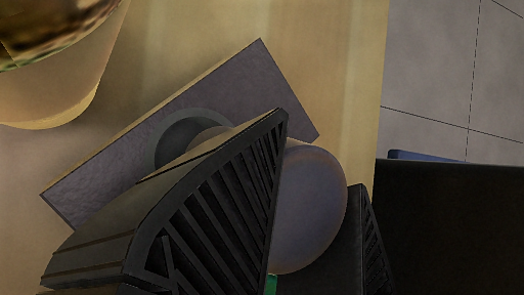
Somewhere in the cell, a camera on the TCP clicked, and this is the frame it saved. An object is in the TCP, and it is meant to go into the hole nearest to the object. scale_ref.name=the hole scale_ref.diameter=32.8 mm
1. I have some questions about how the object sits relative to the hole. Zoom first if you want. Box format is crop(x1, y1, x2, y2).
crop(110, 40, 360, 290)
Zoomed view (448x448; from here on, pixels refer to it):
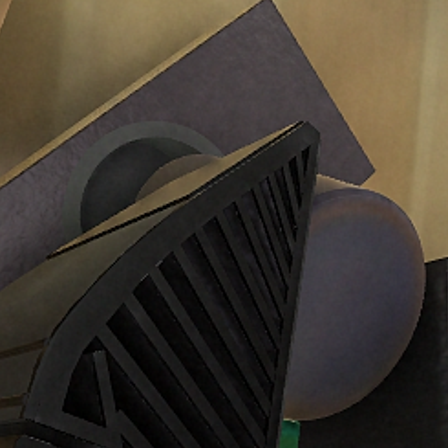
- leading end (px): (195, 222)
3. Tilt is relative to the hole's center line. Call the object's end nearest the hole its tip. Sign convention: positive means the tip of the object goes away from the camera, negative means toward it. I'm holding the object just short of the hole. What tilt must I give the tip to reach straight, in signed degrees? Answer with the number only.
7
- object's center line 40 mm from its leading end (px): (317, 300)
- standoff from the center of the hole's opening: 14.4 mm
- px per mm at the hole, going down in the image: 4.8
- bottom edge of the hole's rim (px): (146, 293)
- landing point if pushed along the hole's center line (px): (171, 218)
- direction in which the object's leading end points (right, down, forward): [-0.52, -0.23, 0.82]
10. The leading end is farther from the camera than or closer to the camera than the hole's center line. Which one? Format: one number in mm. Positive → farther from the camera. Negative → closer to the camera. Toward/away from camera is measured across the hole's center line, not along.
2.6
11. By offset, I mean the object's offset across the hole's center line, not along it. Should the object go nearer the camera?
Yes
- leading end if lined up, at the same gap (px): (182, 218)
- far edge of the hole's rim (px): (229, 225)
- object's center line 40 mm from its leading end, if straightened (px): (302, 239)
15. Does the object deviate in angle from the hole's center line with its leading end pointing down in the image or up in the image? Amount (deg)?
up, 12 deg
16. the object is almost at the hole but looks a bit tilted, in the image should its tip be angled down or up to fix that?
its tip should be angled down.
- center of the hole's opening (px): (159, 214)
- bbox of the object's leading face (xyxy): [129, 154, 255, 288]
